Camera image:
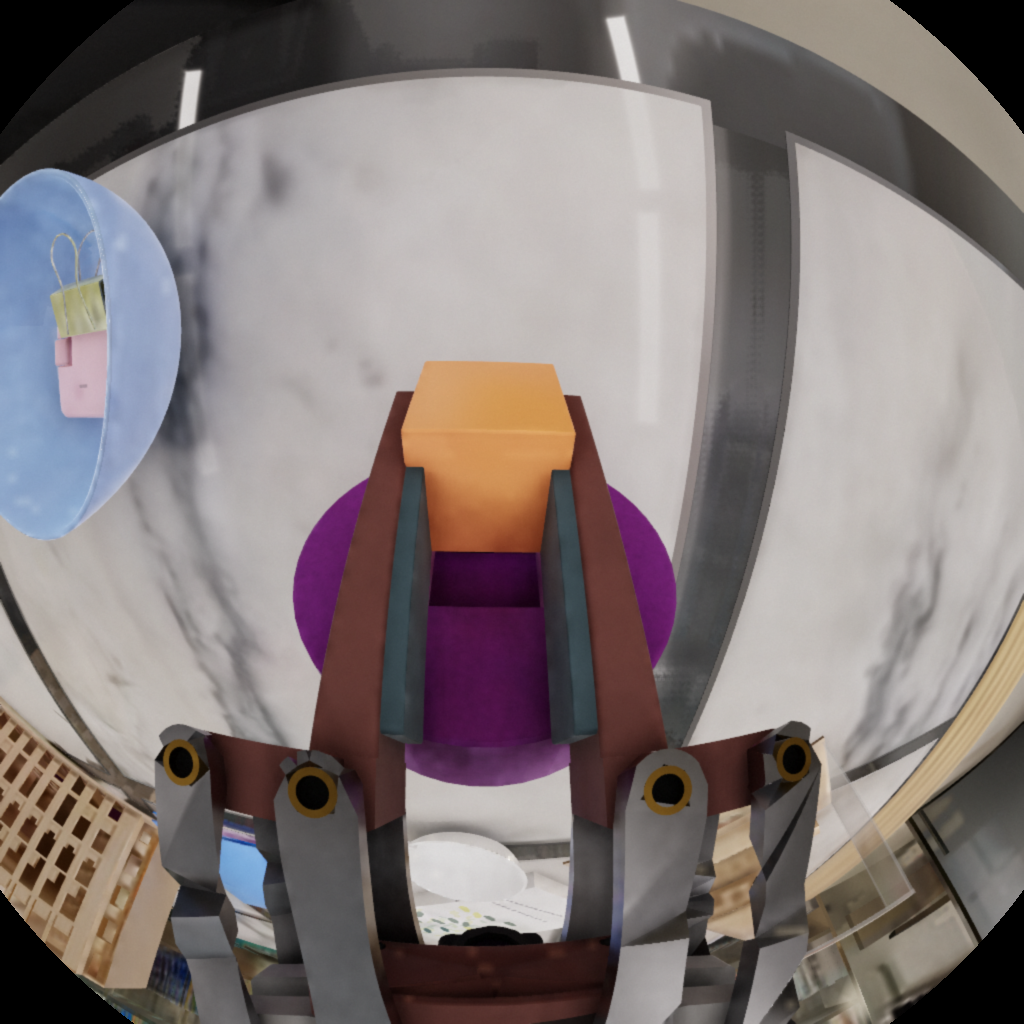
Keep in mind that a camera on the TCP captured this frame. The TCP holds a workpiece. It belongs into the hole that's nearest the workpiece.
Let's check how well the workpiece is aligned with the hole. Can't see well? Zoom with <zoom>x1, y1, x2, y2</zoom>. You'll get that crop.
<zoom>310, 340, 670, 700</zoom>
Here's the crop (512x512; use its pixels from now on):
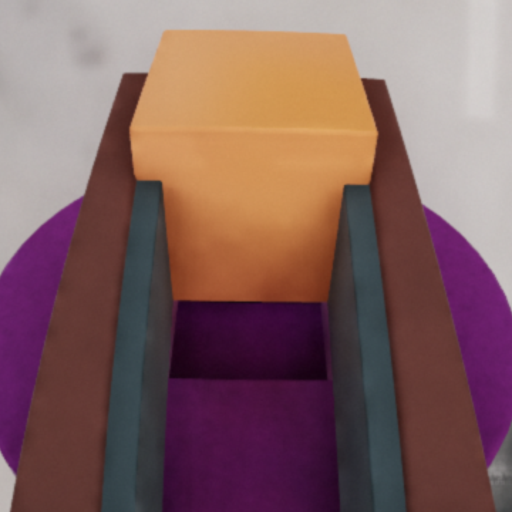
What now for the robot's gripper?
It's lined up and straight, so slide it straight in.
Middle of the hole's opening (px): [249, 304]
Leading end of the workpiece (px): [250, 233]
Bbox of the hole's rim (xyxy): [152, 242, 343, 380]
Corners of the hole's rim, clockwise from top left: [172, 242], [327, 245], [343, 380], [152, 377]
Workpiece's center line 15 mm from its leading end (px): [252, 150]
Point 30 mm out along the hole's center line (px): [251, 156]
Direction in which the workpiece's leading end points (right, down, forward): [-0.05, 0.76, 0.65]
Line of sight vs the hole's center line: 43 degrees
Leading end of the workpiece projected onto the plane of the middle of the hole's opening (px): [249, 304]
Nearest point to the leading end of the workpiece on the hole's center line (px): [249, 233]
